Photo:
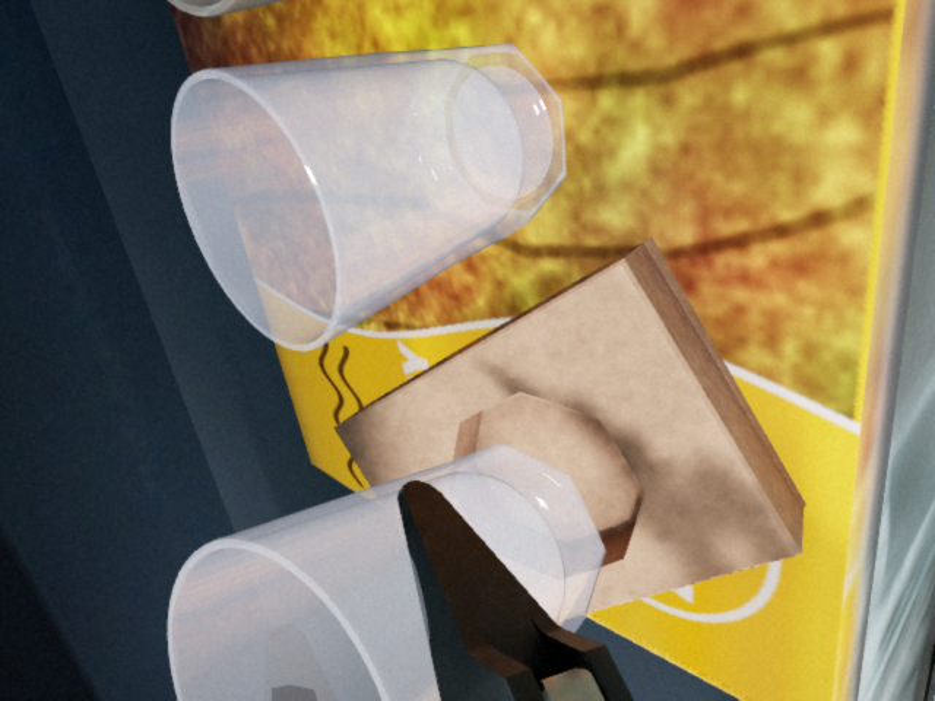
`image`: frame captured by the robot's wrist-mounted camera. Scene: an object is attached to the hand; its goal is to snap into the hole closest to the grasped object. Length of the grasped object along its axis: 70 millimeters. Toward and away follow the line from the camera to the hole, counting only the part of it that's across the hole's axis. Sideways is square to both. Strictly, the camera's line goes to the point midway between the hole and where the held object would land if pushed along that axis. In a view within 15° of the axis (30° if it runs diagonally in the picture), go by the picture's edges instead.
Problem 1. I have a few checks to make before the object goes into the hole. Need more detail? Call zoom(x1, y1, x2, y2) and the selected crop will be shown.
zoom(220, 171, 750, 701)
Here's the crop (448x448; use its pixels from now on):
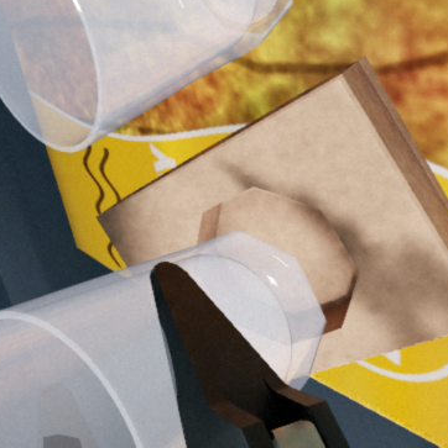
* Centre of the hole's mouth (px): (270, 269)
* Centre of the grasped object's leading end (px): (254, 307)
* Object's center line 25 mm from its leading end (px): (198, 346)
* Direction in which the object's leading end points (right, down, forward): [0.57, -0.15, 0.80]
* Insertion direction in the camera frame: [0.43, -0.31, 0.85]
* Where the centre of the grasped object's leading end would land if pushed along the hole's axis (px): (261, 296)
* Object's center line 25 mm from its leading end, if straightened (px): (214, 365)
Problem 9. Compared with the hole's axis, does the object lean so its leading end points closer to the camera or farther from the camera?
Farther
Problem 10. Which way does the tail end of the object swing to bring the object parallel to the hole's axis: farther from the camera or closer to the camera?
Farther
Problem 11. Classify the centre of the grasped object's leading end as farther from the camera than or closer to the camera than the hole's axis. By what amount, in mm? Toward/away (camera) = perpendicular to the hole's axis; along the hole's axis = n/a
8.9 mm farther
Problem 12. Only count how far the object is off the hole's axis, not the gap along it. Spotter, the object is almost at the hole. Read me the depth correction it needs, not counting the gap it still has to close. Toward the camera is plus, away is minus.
+8.9 mm
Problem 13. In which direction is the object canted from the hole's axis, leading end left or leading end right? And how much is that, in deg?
12° right
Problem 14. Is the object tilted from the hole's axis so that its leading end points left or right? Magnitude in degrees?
12° right
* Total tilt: 13°
